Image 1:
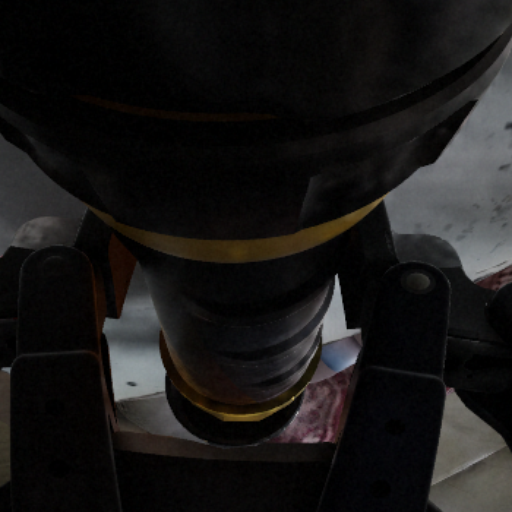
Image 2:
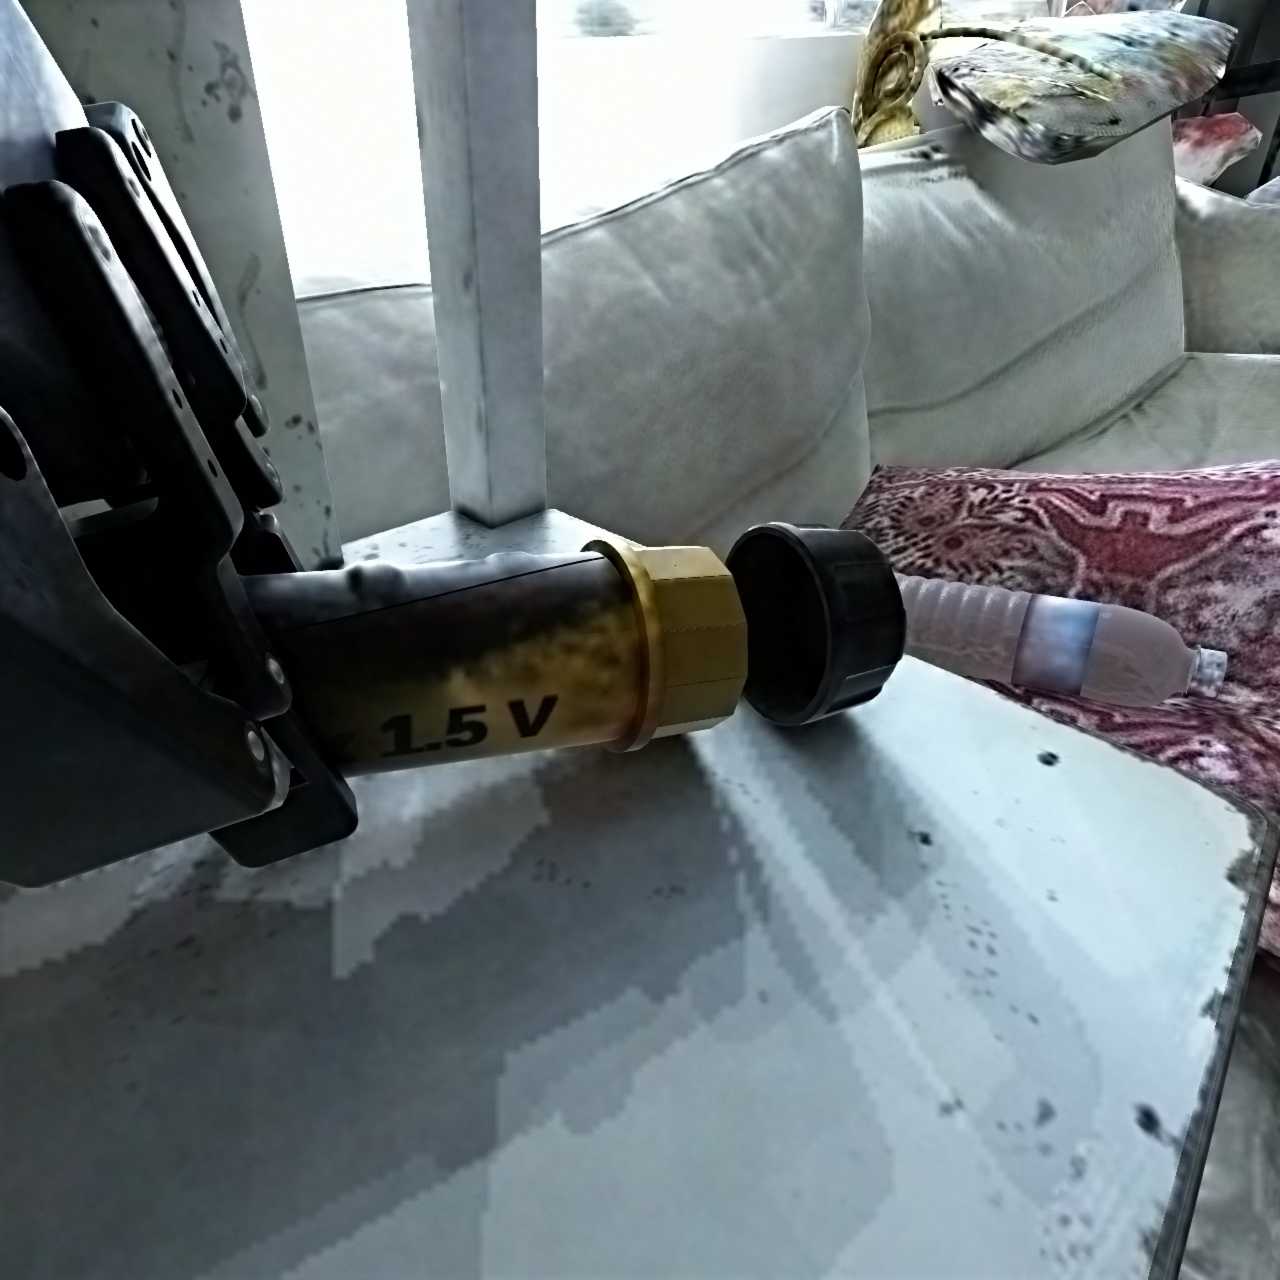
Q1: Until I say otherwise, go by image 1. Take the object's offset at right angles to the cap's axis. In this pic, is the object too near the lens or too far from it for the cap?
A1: Too far
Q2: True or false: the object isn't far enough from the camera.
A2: False
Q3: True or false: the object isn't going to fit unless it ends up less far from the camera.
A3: True
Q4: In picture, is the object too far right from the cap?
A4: Yes
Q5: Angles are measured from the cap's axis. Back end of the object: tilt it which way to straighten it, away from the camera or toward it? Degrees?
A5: Away from the camera, 3.0°
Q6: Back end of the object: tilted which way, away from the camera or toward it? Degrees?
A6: Toward the camera, 3.0°
